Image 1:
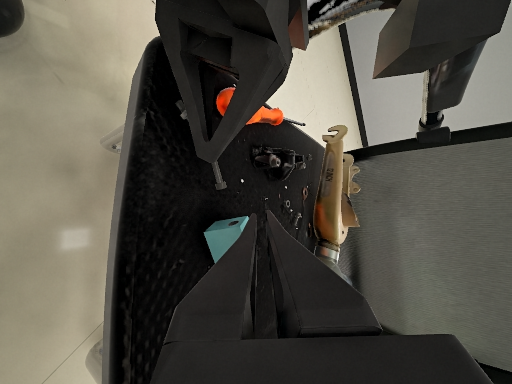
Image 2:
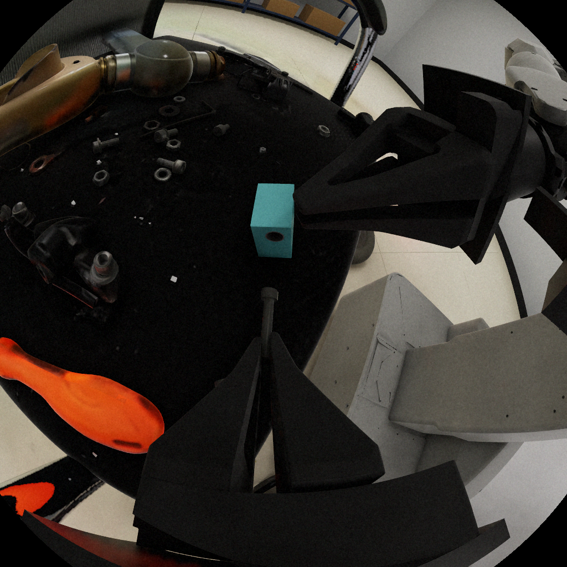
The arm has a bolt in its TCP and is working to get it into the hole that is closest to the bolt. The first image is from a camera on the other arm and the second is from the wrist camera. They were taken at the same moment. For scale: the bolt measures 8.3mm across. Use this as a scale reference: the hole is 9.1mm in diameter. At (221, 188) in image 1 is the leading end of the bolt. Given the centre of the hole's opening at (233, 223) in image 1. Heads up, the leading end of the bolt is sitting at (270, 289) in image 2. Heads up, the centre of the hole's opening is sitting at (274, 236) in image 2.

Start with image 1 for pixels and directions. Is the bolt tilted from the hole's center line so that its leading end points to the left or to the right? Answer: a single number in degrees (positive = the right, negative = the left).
-2.1

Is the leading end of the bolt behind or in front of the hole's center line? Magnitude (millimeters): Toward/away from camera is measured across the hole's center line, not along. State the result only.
0.2 mm in front

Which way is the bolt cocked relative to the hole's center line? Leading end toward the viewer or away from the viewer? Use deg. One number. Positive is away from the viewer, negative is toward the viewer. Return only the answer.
1.6
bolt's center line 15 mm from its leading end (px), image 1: (216, 170)
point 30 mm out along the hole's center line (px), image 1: (222, 189)
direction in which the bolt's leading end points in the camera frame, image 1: [0.23, 0.95, 0.21]
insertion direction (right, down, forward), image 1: [0.27, 0.94, 0.19]
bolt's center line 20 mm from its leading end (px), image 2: (266, 329)
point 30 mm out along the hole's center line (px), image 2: (269, 288)
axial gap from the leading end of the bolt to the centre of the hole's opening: 30.4 mm
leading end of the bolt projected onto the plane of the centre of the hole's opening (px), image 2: (275, 237)
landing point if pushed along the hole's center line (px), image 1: (233, 223)

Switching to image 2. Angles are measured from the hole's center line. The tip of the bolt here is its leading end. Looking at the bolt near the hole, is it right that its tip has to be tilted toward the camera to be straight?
Yes
